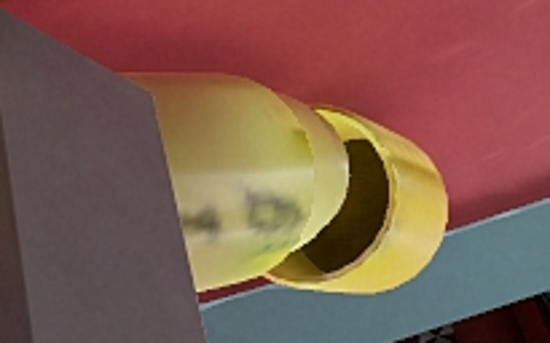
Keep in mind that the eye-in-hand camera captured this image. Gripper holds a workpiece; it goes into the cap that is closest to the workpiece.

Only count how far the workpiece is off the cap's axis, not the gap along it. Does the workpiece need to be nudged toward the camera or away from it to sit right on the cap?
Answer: Toward it
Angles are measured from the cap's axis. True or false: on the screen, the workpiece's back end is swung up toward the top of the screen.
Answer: False
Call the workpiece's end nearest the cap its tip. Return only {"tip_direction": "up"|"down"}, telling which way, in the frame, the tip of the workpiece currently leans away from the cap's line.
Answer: {"tip_direction": "up"}
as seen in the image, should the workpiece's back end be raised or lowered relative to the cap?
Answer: it should be raised.
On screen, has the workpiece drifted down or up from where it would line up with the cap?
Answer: Up
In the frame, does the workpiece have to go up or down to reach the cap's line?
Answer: It has to go down in the frame.
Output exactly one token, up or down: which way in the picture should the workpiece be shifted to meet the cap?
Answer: down
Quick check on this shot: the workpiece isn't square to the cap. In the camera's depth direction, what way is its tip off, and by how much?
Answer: Toward the camera, 5°
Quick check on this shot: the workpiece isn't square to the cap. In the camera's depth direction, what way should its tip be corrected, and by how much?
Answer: Away from the camera, 5°
